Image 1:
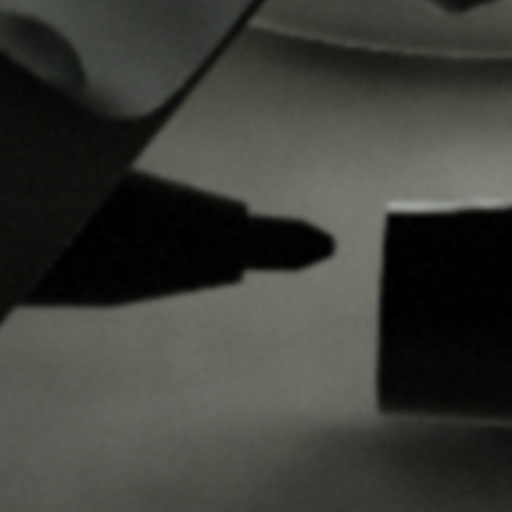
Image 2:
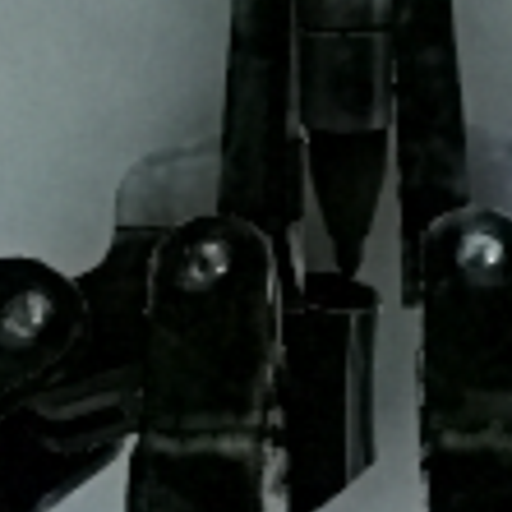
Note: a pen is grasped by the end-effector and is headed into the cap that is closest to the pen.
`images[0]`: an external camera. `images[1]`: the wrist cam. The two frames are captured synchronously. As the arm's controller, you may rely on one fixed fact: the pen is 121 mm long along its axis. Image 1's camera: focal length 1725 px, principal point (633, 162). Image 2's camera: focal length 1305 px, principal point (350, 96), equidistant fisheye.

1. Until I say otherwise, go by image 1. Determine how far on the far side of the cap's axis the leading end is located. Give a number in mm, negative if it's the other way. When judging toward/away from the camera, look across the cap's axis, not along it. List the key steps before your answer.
Image 1: leading end at (336, 246), cap at (384, 308)
Image 2: leading end at (348, 277), cap at (326, 290)
Let g be the gap along the axis, d the offset away from image 1's camera, and s the offset downward in image 1
s ≈ -4.5 mm
In image 1 it looks 3.8 mm out along the axis: 1.0 g - 0.05 d = 3.8
In image 2 it looks 2.6 mm across the axis (right is positive): 0.88 d - 0.47 s = 2.6
Solving: g = 3.8 mm, d = 0.6 mm
Answer: 0.6
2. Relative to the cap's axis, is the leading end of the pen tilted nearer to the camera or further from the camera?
Further
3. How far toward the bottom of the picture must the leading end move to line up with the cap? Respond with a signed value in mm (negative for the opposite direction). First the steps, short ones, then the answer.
Leading end at (336, 246), cap at (384, 308)
Gap along the axis ≈ 3.8 mm
Pushed straight in, it lands at (387, 248)
Its miss has a component of 60.7 px toward the top of the picture
Scale that way ≈ 13.62 px/mm
Offset = 60.7 / 13.62 = 4.5 mm
Answer: 4.5
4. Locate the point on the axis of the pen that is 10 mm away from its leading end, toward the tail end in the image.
(198, 238)
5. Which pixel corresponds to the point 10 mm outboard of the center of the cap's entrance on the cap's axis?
(247, 304)
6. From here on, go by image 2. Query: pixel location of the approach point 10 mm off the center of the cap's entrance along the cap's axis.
(339, 222)
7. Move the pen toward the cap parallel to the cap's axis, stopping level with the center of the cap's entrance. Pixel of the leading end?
(343, 303)
